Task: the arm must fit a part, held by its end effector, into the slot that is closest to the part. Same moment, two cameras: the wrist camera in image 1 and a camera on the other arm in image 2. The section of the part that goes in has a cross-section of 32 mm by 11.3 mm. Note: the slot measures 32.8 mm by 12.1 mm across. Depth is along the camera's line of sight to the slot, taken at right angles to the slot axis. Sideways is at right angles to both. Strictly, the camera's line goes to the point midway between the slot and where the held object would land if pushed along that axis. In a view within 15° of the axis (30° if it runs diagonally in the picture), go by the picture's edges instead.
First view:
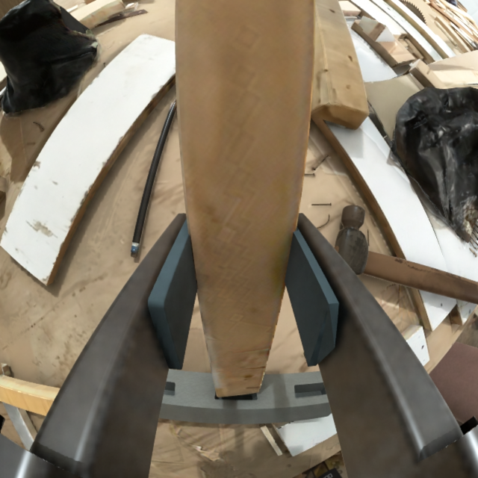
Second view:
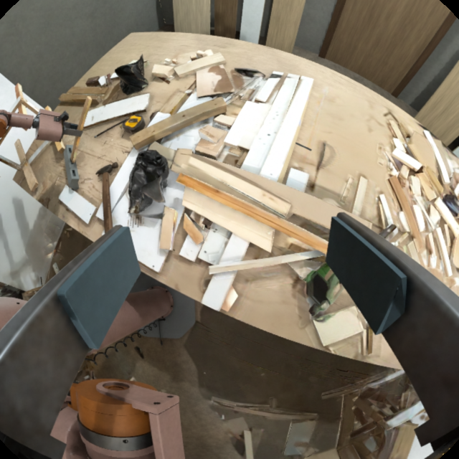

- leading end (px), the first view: (237, 388)
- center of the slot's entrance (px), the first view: (235, 393)
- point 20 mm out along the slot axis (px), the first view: (238, 382)
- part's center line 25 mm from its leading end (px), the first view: (237, 377)
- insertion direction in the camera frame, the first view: [-0.10, 0.87, 0.49]
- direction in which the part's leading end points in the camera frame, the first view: [-0.01, 0.80, 0.59]
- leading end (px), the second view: (72, 160)
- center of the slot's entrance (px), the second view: (71, 161)
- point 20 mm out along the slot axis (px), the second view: (73, 157)
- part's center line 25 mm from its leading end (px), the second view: (73, 155)
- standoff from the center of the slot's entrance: 5.5 mm
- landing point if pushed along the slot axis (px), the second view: (72, 161)
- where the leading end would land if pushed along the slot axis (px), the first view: (236, 391)
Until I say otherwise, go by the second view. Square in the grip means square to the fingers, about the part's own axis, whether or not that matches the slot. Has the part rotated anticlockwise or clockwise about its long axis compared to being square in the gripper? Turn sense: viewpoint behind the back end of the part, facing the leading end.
anticlockwise
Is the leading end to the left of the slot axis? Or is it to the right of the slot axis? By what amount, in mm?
1.7 mm right
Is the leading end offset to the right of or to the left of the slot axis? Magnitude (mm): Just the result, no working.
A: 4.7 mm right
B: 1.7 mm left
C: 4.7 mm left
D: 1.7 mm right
D
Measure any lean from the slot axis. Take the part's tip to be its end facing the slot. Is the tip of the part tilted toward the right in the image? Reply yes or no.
yes
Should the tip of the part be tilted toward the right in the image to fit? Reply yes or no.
no
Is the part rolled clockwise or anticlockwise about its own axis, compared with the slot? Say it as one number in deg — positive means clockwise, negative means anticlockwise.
-7
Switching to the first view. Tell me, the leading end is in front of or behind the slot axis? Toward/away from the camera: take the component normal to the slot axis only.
behind
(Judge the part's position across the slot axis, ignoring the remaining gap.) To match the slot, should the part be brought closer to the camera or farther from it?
Closer
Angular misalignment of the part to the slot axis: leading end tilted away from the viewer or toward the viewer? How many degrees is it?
8 degrees away
